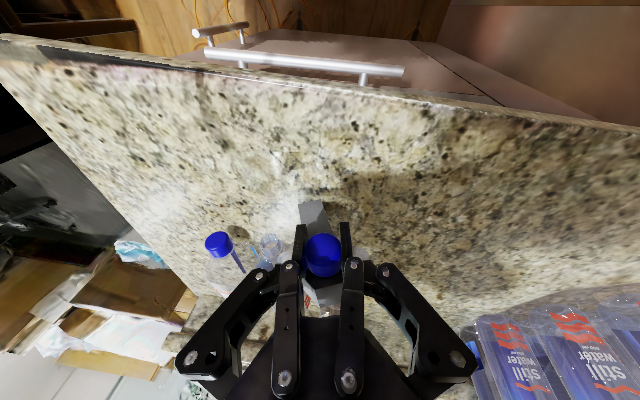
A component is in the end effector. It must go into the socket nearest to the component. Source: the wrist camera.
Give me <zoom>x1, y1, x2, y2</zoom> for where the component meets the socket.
<zoom>290, 220, 390, 320</zoom>
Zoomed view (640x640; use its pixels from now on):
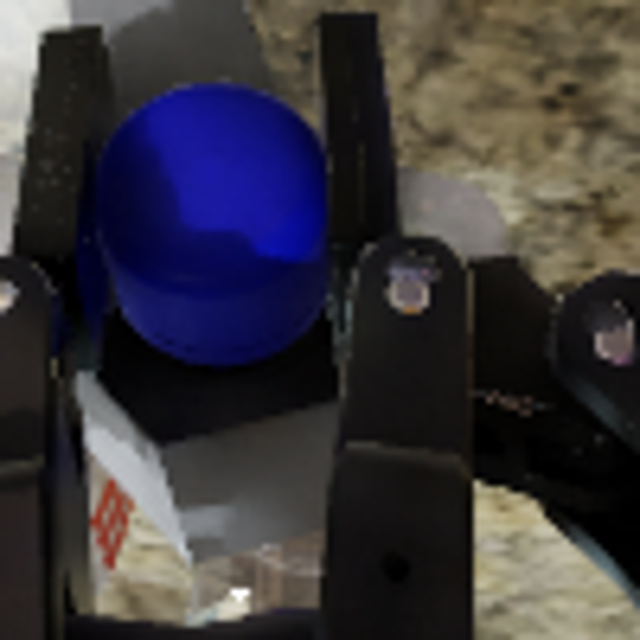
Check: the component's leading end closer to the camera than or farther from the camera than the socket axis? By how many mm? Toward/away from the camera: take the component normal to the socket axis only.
Closer, 2 mm
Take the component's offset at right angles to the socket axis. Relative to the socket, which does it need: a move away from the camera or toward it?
away
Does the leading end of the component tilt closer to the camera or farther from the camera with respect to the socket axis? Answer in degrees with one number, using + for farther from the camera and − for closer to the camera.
2
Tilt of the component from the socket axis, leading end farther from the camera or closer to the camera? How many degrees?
Farther, 2°
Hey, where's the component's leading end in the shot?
(224, 257)
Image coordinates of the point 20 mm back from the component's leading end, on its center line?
(208, 172)
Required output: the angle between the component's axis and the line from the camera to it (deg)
29°
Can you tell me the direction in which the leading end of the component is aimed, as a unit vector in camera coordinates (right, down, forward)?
[0.11, 0.71, 0.70]
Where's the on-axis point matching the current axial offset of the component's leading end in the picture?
(220, 247)
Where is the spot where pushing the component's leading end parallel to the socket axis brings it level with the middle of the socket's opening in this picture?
(225, 264)
